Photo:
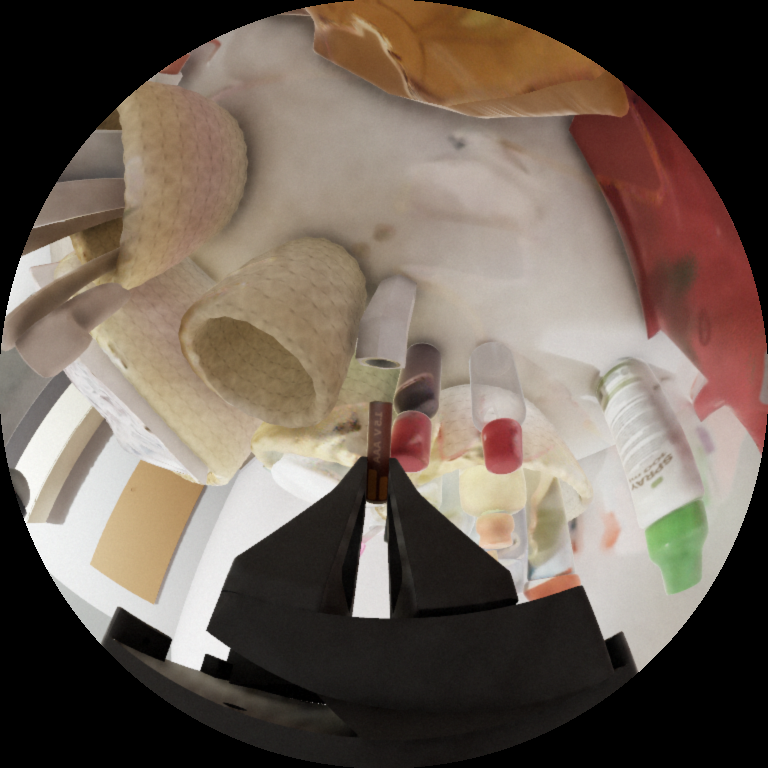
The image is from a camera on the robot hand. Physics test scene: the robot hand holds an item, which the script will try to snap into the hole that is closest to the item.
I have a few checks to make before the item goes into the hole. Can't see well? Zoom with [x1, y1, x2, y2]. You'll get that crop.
[280, 310, 450, 480]
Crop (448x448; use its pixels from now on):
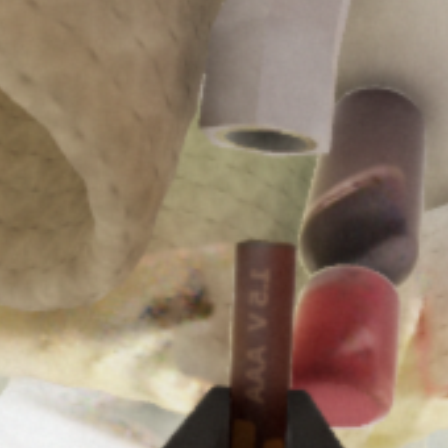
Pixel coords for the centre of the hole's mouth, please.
[266, 141]
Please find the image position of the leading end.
[265, 242]
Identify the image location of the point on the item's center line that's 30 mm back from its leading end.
[257, 425]
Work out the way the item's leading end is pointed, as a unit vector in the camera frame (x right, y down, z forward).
[0.04, -0.99, 0.13]
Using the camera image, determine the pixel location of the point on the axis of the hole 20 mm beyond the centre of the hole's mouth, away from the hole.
[254, 254]
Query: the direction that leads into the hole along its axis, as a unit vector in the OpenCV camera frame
[0.10, -0.98, 0.15]
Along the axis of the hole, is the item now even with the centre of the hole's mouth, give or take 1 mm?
no
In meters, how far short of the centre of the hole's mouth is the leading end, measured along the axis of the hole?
0.018 m
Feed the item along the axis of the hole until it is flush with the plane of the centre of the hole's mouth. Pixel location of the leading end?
[277, 133]
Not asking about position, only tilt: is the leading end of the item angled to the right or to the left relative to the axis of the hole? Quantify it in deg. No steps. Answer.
left, 3°
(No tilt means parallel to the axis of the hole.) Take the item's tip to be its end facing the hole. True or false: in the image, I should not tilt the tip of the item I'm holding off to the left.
True
